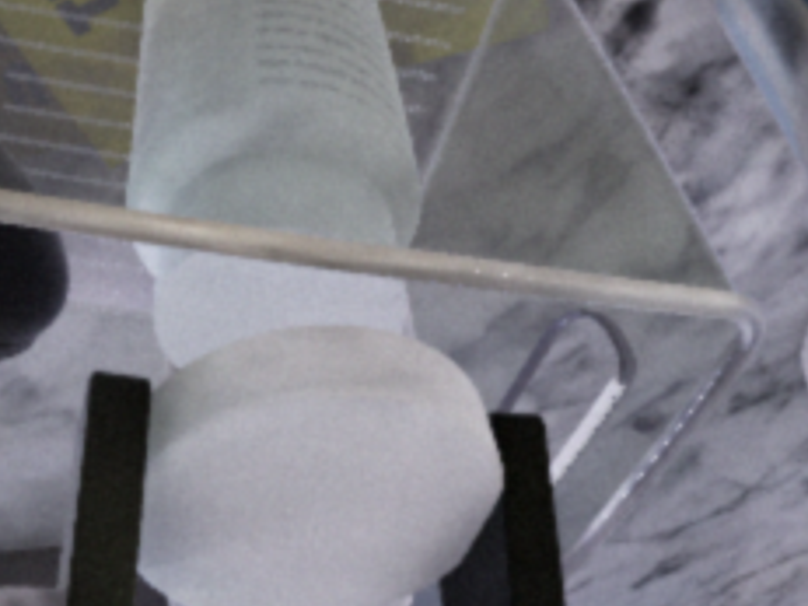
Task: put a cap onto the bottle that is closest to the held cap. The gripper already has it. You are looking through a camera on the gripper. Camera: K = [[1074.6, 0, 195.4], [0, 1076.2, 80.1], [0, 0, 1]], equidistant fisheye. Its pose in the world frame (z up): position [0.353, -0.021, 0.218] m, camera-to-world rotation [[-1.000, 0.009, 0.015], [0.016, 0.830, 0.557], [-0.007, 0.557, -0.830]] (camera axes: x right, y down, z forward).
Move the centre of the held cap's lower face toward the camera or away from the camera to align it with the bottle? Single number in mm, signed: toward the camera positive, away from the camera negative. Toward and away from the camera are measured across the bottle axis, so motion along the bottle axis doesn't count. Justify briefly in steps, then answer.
Leading end at (304, 458), bottle at (280, 321)
Gap along the axis ≈ 37.1 mm
Pushed straight on, it lands at (288, 259)
Its miss has a component of 61.4 px toward the camera
Scale that way ≈ 4.52 px/mm
Offset = 61.4 / 4.52 = 13.6 mm
Answer: -13.6
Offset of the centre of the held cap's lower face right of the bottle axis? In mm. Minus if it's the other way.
2.0
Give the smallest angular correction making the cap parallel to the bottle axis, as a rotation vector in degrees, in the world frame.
[-5, 3, 0]
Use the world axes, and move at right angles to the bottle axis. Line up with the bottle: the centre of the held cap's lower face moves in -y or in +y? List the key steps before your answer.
Move right ≈ -2.0 mm, along [-1.00, -0.09, 0.00]
Move away from the camera ≈ 13.6 mm, along [-0.09, 1.00, 0.00]
y: -2.0 × -0.09 + 13.6 × 1.0 = 13.8 mm
Answer: +y
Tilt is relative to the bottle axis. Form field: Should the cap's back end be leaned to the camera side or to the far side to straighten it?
The back end should be leaned 5° to the far side.
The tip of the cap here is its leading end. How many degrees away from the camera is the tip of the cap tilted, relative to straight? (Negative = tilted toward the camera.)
5°
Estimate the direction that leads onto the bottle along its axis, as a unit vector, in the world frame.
[0.00, 0.00, -1.00]
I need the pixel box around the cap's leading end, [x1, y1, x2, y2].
[120, 323, 483, 563]
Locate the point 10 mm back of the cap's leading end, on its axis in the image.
(314, 519)
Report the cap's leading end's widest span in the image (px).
368 px
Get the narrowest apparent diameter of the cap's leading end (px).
236 px
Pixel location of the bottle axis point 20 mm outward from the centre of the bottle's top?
(287, 419)
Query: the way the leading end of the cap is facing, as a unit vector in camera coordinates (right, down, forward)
[-0.04, -0.48, 0.88]
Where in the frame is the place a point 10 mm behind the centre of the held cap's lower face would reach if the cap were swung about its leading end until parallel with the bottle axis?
(309, 524)
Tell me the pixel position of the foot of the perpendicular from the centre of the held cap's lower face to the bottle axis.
(293, 516)
